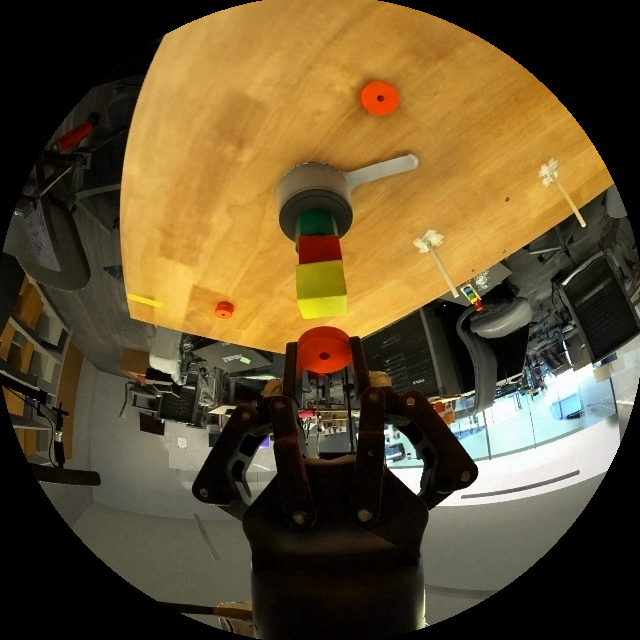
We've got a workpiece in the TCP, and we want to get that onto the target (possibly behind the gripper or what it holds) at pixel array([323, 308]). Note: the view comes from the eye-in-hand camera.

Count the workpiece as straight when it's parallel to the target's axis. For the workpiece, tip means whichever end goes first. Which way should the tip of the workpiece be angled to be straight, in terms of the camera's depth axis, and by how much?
Toward the camera, 21°

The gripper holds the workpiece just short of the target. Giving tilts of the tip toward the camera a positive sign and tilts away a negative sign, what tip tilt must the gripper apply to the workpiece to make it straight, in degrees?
+21°

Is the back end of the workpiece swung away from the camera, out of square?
No

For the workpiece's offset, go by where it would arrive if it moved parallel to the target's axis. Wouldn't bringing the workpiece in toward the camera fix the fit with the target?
Yes

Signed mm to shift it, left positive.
-1.7 mm
